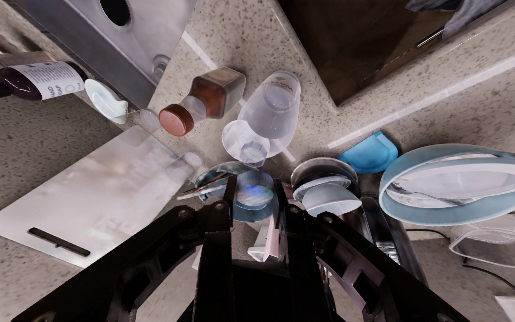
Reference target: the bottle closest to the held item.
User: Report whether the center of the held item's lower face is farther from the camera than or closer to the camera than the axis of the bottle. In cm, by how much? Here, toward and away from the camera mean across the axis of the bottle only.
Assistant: farther, 0.18 cm
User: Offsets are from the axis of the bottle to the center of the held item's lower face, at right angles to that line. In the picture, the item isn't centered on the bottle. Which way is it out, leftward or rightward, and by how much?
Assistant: Rightward, 10.8 mm
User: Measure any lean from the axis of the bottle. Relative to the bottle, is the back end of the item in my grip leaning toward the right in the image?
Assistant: Yes
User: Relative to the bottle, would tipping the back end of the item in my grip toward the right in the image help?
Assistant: No
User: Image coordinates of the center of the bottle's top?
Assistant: x=252, y=157
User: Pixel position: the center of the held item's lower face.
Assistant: x=254, y=182
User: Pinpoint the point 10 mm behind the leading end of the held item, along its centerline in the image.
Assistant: x=254, y=192
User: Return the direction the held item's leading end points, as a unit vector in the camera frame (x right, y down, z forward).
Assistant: [0.01, -0.69, 0.72]
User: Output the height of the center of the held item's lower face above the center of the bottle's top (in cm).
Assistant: 2.72 cm
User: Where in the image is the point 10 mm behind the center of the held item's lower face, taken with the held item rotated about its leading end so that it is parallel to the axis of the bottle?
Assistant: x=251, y=191
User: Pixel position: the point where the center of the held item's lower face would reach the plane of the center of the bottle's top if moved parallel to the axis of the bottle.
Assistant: x=261, y=163
